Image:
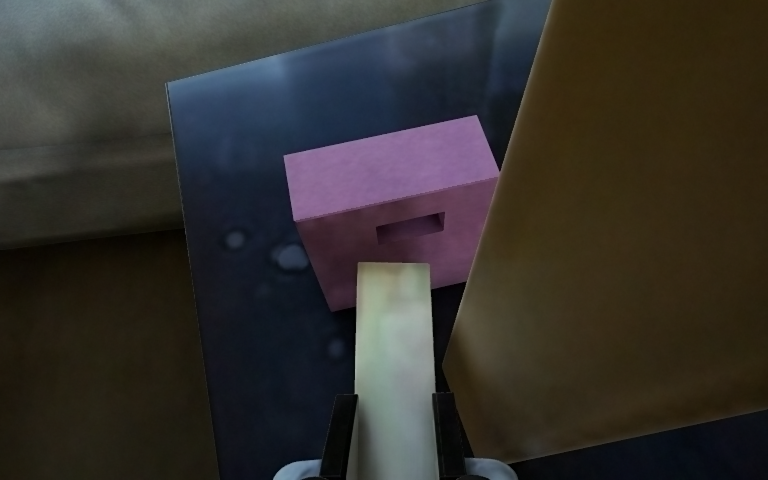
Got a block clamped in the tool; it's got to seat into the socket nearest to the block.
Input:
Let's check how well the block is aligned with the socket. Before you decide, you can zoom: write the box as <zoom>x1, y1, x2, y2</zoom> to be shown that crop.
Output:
<zoom>140, 50, 570, 480</zoom>
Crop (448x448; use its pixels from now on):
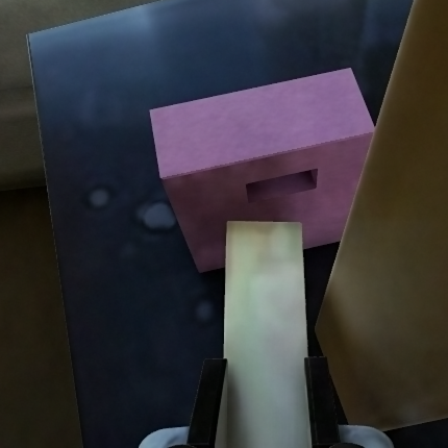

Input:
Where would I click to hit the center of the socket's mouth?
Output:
[282, 186]

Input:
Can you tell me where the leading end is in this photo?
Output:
[262, 229]

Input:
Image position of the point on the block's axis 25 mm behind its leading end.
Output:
[263, 299]

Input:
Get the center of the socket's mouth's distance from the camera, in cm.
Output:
20.0 cm

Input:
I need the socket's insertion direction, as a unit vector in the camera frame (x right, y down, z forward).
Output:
[-0.21, -0.85, 0.48]

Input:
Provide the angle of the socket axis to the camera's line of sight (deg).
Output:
61

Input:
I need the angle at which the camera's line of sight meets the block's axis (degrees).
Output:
65

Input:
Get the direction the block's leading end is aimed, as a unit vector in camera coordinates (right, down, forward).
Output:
[0.00, -0.88, 0.48]

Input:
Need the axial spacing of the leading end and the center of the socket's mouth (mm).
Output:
15

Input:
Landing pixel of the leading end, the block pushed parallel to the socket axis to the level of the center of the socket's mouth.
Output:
[253, 192]

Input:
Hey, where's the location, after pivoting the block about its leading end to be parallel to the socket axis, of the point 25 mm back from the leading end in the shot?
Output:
[279, 297]

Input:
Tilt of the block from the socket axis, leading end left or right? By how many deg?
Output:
12 degrees right

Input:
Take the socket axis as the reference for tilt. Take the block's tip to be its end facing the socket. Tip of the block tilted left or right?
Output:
Right

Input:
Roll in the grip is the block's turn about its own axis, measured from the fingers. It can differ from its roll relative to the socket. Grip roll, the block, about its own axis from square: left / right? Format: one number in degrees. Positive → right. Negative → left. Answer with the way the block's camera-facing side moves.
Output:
6

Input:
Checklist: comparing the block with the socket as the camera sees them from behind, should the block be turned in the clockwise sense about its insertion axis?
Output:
No

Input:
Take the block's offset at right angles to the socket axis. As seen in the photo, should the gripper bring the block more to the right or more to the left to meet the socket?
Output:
It should bring it more to the right.

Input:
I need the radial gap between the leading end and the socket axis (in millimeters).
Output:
11
